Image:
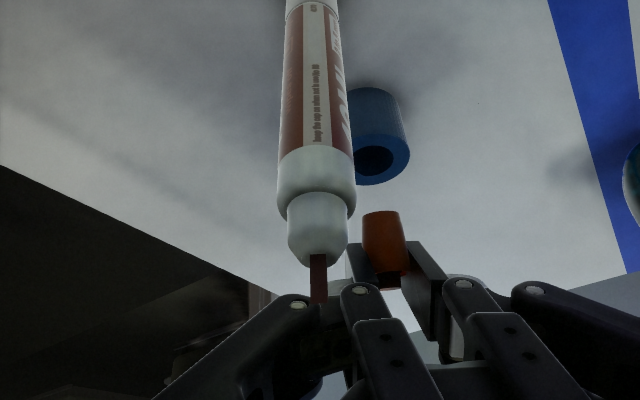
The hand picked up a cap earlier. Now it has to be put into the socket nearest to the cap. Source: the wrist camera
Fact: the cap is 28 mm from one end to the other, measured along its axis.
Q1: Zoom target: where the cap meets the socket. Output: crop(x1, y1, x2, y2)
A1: crop(270, 130, 480, 340)
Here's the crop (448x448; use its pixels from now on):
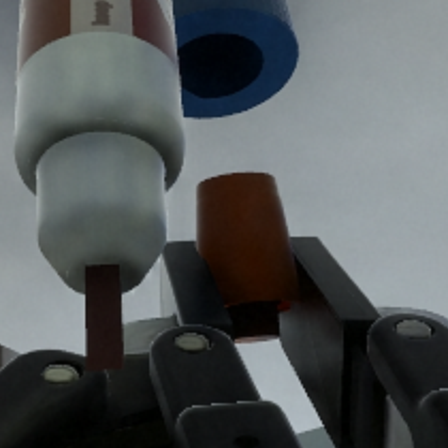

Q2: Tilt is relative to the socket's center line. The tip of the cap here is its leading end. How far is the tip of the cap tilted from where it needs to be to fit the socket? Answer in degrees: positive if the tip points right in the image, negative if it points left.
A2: +3°

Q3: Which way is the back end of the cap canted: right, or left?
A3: It's canted left.

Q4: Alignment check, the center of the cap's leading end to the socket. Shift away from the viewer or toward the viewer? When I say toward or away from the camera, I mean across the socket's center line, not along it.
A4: Toward

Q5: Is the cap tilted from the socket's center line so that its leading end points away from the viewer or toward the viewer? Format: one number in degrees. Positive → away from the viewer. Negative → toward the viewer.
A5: -18

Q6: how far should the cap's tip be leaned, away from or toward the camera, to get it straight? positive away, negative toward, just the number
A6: +18°

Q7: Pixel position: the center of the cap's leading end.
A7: x=235, y=183

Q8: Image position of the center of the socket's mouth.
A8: x=214, y=67

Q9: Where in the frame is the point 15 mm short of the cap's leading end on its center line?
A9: x=245, y=264

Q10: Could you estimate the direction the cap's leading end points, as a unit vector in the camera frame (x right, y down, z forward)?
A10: [-0.07, -0.94, 0.32]

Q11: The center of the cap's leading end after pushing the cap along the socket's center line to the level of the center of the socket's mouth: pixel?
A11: x=218, y=83

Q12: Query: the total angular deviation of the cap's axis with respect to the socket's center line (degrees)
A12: 18 deg
